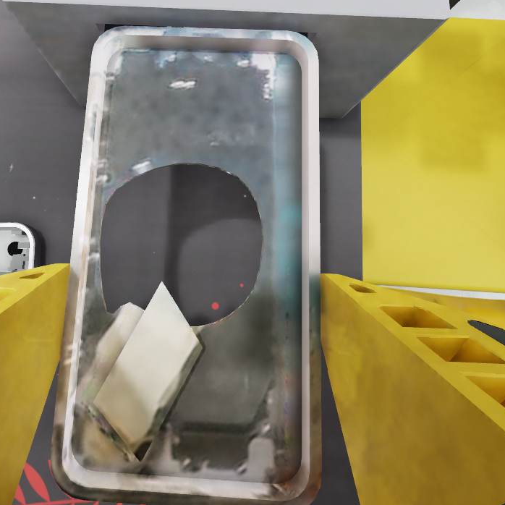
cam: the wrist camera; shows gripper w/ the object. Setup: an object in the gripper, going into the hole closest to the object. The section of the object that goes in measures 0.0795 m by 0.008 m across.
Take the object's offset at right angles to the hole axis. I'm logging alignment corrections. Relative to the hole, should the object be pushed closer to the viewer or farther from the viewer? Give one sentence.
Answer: It should be pushed farther from the viewer.
